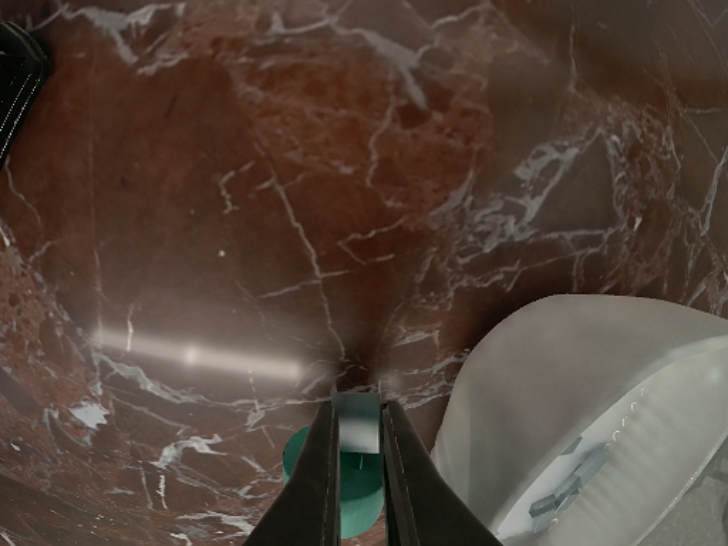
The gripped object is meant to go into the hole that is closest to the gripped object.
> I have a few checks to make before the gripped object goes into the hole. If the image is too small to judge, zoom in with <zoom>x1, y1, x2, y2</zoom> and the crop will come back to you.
<zoom>290, 380, 450, 540</zoom>
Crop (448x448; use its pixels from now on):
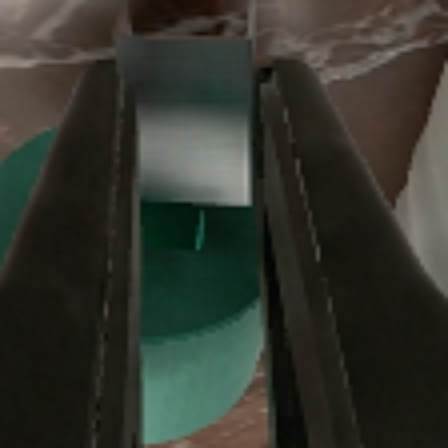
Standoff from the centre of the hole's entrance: 6.2 mm

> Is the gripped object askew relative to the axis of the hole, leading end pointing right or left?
Right

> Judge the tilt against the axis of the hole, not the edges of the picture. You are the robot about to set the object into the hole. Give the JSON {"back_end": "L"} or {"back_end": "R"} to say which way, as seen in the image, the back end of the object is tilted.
{"back_end": "L"}
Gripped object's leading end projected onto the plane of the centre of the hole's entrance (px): (189, 218)

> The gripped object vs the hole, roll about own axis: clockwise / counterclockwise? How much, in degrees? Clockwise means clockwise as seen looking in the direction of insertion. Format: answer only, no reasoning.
Clockwise, 2.5°
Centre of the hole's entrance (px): (135, 216)

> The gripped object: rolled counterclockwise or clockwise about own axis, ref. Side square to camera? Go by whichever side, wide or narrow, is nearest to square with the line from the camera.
Clockwise
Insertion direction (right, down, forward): [-0.11, 0.93, 0.34]

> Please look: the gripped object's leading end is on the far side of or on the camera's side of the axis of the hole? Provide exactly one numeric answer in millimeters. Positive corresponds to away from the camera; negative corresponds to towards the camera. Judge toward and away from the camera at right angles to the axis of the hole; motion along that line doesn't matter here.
0.8
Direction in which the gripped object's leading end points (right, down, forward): [0.04, 0.94, 0.35]
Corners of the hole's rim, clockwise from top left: (73, 182), (204, 198), (201, 251), (62, 234)
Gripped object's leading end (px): (195, 182)

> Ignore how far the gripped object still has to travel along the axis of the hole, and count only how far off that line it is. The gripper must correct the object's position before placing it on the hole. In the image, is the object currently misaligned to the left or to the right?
To the right

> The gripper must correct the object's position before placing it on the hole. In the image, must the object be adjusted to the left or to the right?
To the left
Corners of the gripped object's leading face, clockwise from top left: (139, 160), (257, 164), (254, 204), (131, 199)
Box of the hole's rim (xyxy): [62, 182, 204, 251]

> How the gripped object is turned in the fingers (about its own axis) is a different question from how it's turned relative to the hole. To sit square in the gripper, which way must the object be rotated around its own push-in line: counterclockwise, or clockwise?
It must be rotated counterclockwise, by 7.9 degrees.

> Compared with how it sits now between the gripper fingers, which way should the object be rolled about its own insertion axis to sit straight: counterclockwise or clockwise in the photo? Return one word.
counterclockwise
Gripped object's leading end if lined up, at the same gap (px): (139, 180)
